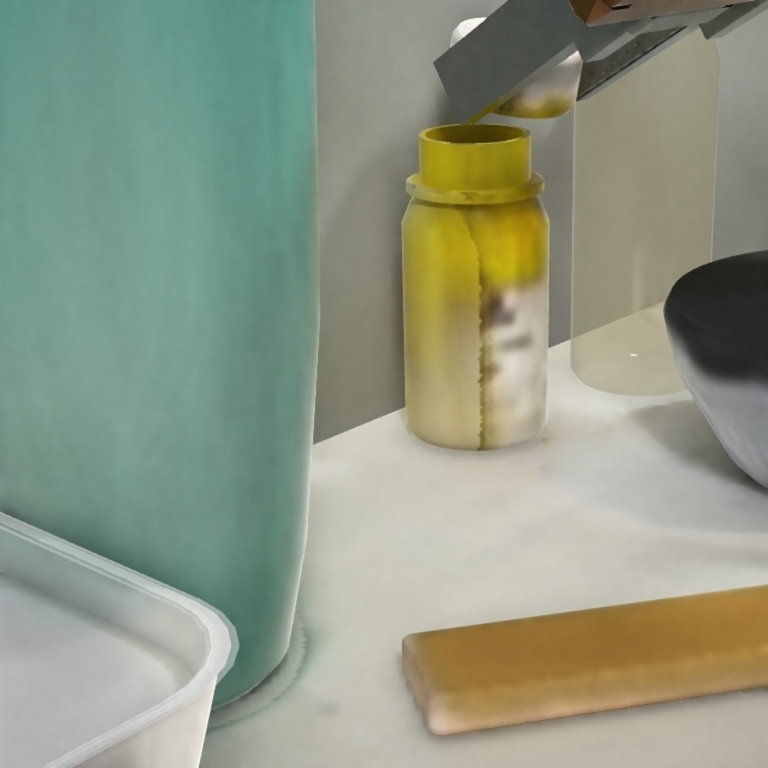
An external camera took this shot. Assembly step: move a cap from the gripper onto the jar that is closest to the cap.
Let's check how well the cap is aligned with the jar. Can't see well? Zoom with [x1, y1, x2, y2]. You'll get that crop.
[410, 0, 690, 280]
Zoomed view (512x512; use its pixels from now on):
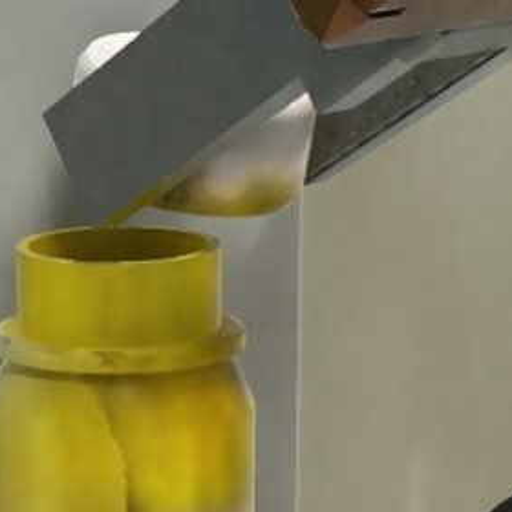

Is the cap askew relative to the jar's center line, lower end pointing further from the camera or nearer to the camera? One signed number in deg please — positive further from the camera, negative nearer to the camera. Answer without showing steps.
9

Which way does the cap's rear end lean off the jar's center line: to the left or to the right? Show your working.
Lower end at (179, 174)
10 mm back along its center line: (194, 99)
If it were straight, that would be at (179, 95)
The difference has a component of 14.5 px to the right
At about 7.89 px/mm, that's 14.5 / 7.89 = 1.8 mm
Its rear end leans asin(1.8 / 10) = 10° that way, so its lower end points to the left
Answer: Right

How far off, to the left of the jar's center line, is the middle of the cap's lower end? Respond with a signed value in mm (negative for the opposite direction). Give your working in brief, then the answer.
Lower end at (179, 174), jar at (118, 244)
Gap along the axis ≈ 7.3 mm
Pushed straight on, it lands at (179, 230)
Its miss has a component of 61.6 px to the right
Scale that way ≈ 7.83 px/mm
Offset = 61.6 / 7.83 = 7.9 mm
Answer: -7.9

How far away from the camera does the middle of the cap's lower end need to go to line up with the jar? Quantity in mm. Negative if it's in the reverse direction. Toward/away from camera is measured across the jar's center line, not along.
-8.9

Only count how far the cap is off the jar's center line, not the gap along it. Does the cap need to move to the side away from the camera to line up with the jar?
No
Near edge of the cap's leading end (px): (177, 214)
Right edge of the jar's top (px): (221, 242)
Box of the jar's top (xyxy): [16, 225, 221, 264]
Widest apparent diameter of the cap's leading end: 244 px
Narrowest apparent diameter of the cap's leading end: 77 px
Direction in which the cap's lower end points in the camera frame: [-0.15, 0.86, 0.49]
